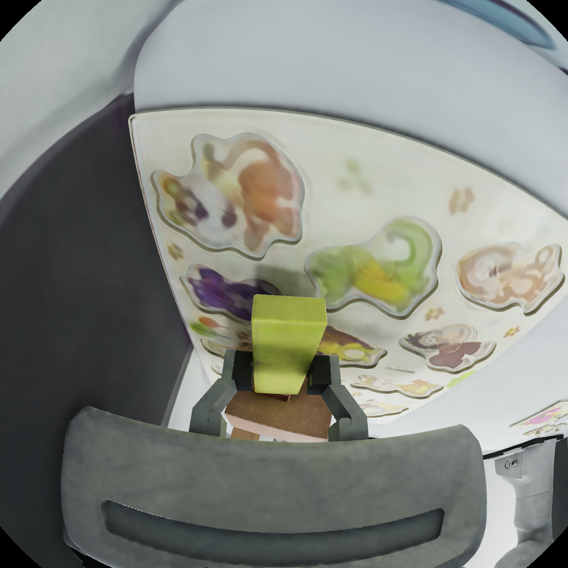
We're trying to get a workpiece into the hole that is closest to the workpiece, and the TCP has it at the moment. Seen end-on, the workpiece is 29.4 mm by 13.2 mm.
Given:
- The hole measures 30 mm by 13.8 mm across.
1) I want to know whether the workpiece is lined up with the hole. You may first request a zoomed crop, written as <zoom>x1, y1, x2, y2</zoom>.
<zoom>180, 290, 330, 440</zoom>
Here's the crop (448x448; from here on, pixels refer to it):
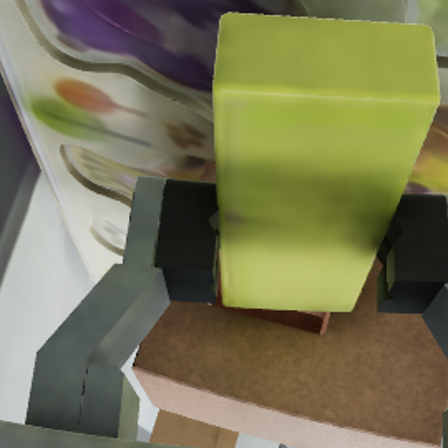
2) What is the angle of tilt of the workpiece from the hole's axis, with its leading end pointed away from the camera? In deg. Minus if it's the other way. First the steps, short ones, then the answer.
If it were straight, the workpiece would be seen about 19° from end-on
It's seen about 20° from end-on
Its tail end leans 20 - 19 = 1° further from the camera, so its leading end points nearer to the camera
Final answer: -1
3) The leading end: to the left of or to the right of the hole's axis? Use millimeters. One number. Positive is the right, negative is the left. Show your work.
Leading end at (288, 284), hole at (268, 291)
Gap along the axis ≈ 3.2 mm
Pushed straight in, it lands at (287, 288)
Its miss has a component of 18.5 px to the right
Scale that way ≈ 4.35 px/mm
Offset = 18.5 / 4.35 = 4.3 mm
Final answer: 4.3
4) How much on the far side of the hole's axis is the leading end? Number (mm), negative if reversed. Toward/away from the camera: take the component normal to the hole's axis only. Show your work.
Leading end at (288, 284), hole at (268, 291)
Gap along the axis ≈ 3.2 mm
Pushed straight in, it lands at (287, 288)
Its miss has a component of 6.3 px further from the camera
Scale that way ≈ 4.02 px/mm
Offset = 6.3 / 4.02 = 1.6 mm
Final answer: 1.6
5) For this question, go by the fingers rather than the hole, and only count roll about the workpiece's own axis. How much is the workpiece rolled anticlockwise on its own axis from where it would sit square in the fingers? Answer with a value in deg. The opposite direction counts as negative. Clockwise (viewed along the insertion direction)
1
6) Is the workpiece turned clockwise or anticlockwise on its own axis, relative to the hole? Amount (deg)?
Anticlockwise, 13°
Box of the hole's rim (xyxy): [196, 248, 338, 335]
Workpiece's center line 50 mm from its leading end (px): (305, 187)
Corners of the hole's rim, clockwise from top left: (214, 248), (338, 281), (324, 335), (196, 300)
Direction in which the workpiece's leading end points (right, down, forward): [-0.08, 0.67, 0.74]
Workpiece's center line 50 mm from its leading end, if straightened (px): (307, 191)
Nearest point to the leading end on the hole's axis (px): (268, 287)
